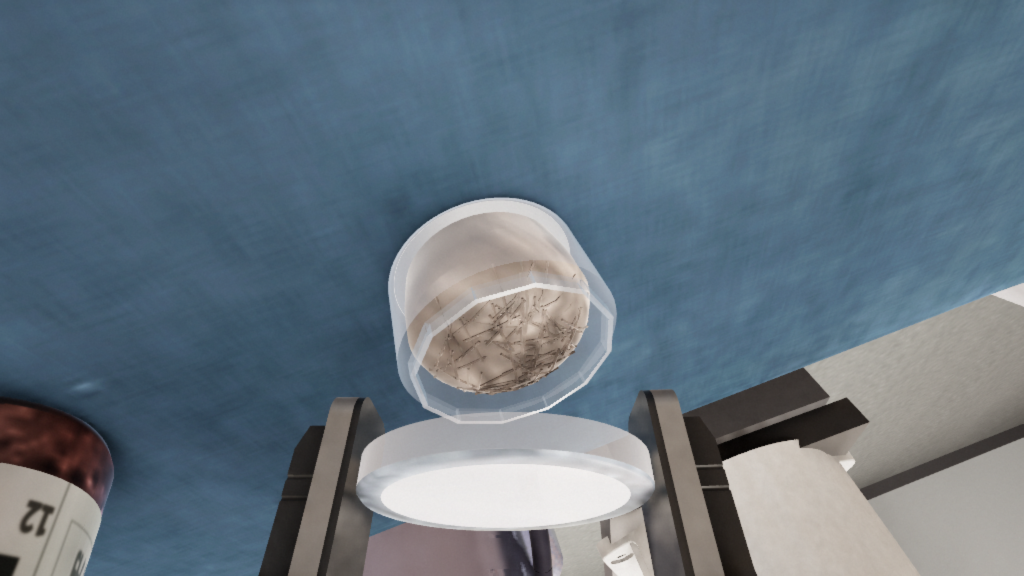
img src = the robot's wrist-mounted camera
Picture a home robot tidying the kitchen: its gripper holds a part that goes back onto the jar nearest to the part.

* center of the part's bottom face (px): (505, 467)
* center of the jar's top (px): (517, 362)
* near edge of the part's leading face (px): (473, 413)
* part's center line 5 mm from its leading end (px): (506, 491)
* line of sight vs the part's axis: 73 degrees
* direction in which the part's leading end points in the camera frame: [-0.01, -0.80, 0.60]
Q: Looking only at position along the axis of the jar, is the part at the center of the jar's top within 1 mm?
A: no
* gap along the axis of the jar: 26.6 mm
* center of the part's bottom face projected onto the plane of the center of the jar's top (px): (478, 373)
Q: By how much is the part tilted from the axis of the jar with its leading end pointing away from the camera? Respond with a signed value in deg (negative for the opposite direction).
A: -8
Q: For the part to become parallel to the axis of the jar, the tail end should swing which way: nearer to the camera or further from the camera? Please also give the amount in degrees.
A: 8 degrees nearer
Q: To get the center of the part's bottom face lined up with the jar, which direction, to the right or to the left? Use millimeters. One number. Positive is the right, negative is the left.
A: 10.4
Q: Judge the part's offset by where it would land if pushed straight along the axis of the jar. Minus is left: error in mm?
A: -10.4 mm
